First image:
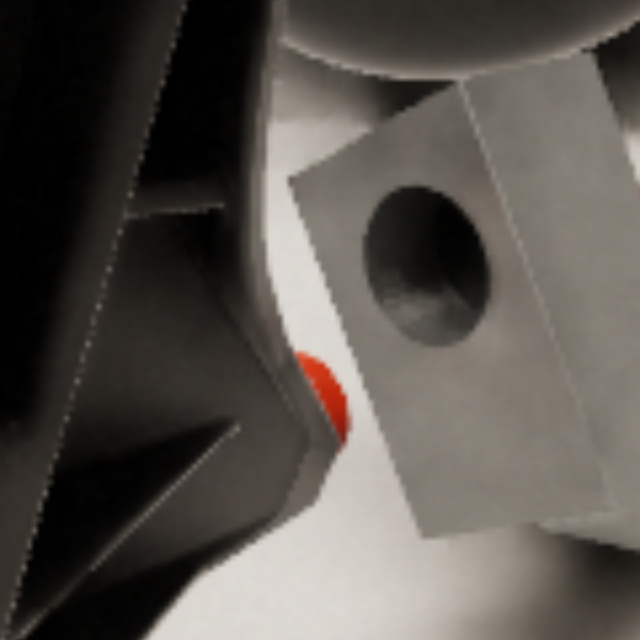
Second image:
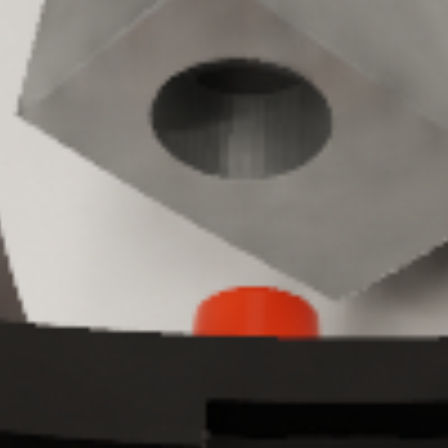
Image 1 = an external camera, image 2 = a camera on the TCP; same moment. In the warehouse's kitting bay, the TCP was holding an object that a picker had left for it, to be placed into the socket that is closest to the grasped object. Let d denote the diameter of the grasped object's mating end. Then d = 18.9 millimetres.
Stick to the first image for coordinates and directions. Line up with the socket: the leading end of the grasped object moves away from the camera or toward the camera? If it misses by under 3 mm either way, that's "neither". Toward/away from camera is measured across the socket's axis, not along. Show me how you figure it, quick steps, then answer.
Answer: The first image: leading end at (310, 405), socket at (423, 268)
The second image: leading end at (257, 319), socket at (241, 122)
Let g be the gap along the axis, d the offset away from the first image's camera, and s the offset downward in the first image
s ≈ 13.0 mm
In the first image it looks 22.0 mm out along the axis: 0.69 g + 0.72 d - 0.04 s = 22.0
In the second image it looks 3.6 mm across the axis (right is positive): -0.64 d + 0.77 s = 3.6
Solving: g = 22.2 mm, d = 10.0 mm
Answer: Toward

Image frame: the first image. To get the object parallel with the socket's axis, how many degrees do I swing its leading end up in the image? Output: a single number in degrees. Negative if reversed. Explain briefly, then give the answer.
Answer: Leading end at (310, 405)
10 mm back along its center line: (259, 427)
If it were straight, that would be at (260, 426)
The difference has a component of 0.2 px down in the image
At about 7.05 px/mm, that's 0.2 / 7.05 = 0.0 mm
Its tail end leans asin(0.0 / 10) = 0° that way
Answer: 0

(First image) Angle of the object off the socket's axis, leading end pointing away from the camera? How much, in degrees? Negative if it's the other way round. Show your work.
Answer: If it were straight, the object would be seen about 51° from end-on
It's seen about 51° from end-on
Its tail end leans 51 - 51 = 0°
Answer: 0
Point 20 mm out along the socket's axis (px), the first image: (330, 300)
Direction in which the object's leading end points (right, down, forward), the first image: [0.73, -0.31, 0.61]
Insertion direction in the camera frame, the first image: [0.73, -0.30, 0.62]
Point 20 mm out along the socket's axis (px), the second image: (234, 237)
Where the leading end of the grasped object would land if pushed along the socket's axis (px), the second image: (261, 196)
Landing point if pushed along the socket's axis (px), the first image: (410, 364)
